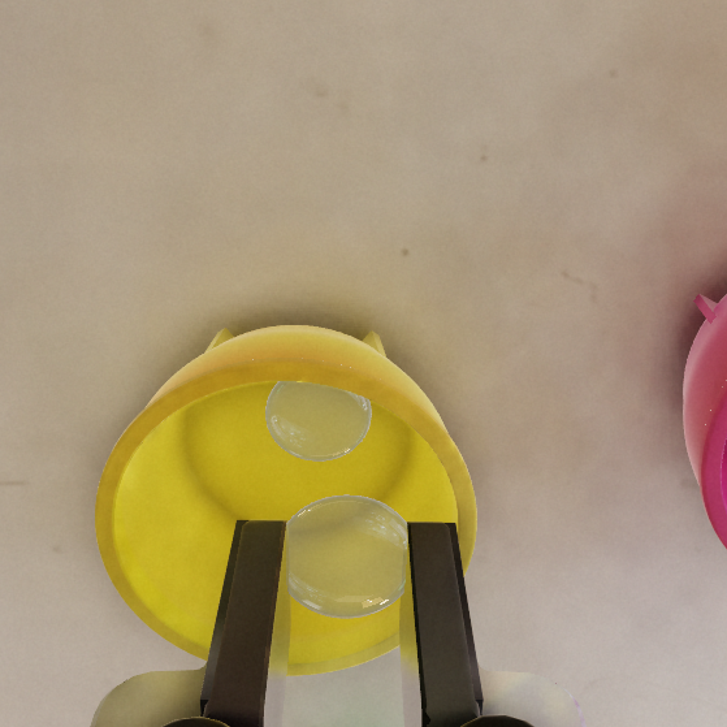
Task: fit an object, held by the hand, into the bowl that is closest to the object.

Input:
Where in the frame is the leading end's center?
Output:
[347, 544]
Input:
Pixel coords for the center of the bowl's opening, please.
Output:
[287, 533]
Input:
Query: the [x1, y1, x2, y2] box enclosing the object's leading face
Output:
[280, 489, 413, 597]
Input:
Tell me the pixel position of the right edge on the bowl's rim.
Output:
[457, 539]
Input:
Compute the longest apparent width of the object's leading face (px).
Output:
133
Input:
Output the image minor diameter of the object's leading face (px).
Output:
108
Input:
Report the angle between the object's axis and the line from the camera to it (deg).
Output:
38
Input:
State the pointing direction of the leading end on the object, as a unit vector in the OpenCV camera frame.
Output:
[-0.02, -0.40, 0.91]
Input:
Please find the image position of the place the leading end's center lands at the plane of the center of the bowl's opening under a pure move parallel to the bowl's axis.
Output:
[347, 520]
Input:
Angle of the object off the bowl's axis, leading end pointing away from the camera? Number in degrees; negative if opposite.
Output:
0
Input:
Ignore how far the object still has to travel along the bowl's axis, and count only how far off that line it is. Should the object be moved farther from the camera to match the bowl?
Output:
Yes
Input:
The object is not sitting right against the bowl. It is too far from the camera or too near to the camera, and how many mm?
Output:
Too near to the camera, by 2.9 mm.
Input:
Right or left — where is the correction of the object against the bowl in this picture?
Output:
Left
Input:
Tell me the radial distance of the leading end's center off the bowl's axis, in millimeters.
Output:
9.6
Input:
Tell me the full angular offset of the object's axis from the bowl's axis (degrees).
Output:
1
